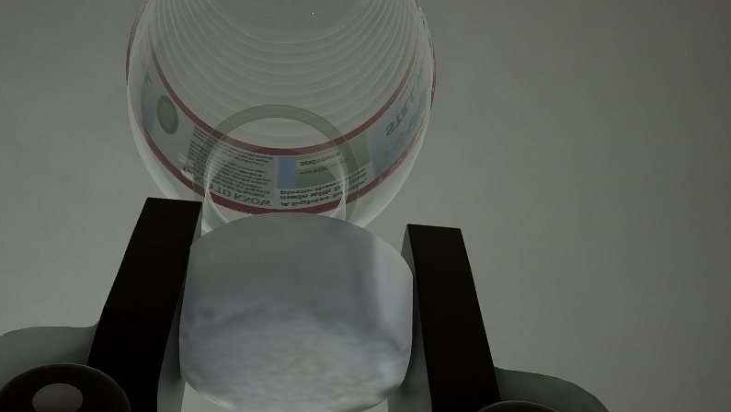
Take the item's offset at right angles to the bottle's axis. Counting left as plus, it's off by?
-3.2 mm
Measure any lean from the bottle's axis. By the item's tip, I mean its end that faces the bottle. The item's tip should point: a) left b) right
a
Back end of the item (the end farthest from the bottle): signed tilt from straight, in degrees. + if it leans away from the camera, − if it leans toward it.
22°
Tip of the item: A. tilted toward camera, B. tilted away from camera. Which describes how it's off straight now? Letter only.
A
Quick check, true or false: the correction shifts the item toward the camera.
False
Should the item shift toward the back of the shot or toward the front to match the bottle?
Toward the back
